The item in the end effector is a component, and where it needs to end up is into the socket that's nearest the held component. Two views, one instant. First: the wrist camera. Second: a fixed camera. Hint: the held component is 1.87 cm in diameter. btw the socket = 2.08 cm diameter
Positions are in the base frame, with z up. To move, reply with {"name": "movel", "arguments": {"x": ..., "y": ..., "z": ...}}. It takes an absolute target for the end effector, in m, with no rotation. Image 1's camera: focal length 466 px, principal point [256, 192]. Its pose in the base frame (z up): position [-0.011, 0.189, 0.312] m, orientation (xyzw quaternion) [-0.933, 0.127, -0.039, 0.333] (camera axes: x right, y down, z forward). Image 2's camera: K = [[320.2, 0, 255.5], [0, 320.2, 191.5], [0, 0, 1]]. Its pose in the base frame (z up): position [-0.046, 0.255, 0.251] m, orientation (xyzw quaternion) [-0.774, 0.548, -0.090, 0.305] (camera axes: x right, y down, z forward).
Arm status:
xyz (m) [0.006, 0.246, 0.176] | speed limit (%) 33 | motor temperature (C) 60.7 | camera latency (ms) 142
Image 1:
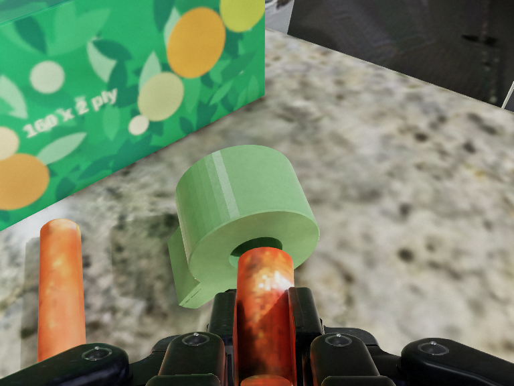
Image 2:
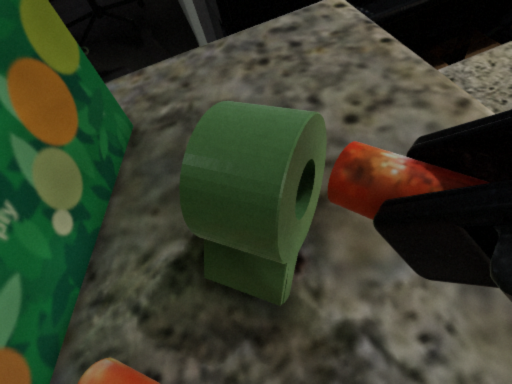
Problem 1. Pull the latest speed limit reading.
33%
